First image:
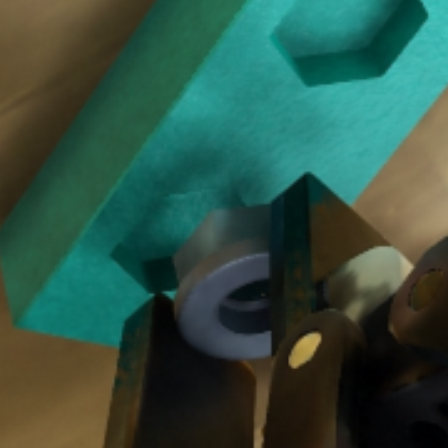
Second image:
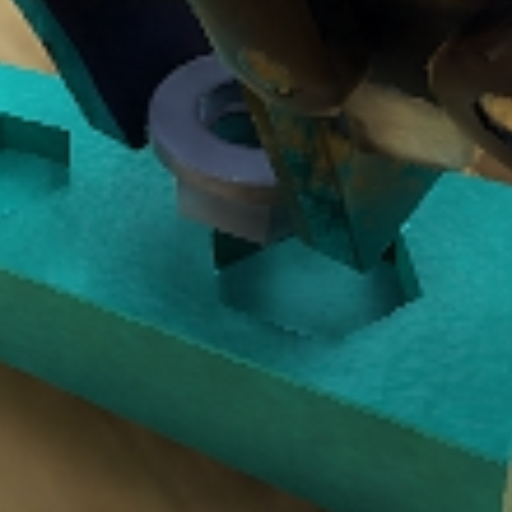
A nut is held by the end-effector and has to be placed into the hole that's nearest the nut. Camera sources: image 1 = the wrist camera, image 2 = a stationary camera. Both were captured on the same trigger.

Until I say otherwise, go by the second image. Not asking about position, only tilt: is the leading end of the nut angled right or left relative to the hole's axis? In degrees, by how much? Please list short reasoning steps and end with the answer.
Leading end at [254, 183]
10 mm back along its center line: [254, 122]
If it were straight, that would be at [251, 118]
The difference has a component of 2.8 px right
At about 9.17 px/mm, that's 2.8 / 9.17 = 0.3 mm
Its back end leans asin(0.3 / 10) = 2° that way, so its leading end points left
=> Left, 2 degrees
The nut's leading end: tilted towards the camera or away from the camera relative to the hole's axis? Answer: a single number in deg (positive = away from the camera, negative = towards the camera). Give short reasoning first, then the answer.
If it were straight, the nut would be seen about 50° from end-on
It's seen about 46° from end-on
Its back end leans 50 - 46 = 4° towards the camera, so its leading end points away from the camera
=> 4
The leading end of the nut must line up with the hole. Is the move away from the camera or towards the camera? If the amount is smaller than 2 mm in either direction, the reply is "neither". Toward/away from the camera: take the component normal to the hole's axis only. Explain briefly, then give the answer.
The second image: leading end at [254, 183], hole at [311, 262]
The first image: leading end at [240, 247], hole at [188, 241]
Let g be the gap along the axis, d the offset away from the second image's camera, and s the offset to the right in the second image
s ≈ -6.1 mm
In the second image it looks 9.1 mm out along the axis: 0.72 g + 0.7 d + 0.02 s = 9.1
In the first image it looks 7.2 mm across the axis (right is positive): 0.92 d - 0.39 s = 7.2
Solving: g = 7.7 mm, d = 5.2 mm
=> Towards
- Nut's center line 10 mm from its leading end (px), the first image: [255, 298]
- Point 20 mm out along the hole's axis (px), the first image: [223, 341]
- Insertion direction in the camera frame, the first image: [-0.30, -0.55, 0.78]
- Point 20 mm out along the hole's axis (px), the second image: [309, 131]
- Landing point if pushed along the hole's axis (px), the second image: [256, 230]
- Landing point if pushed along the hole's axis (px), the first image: [226, 210]
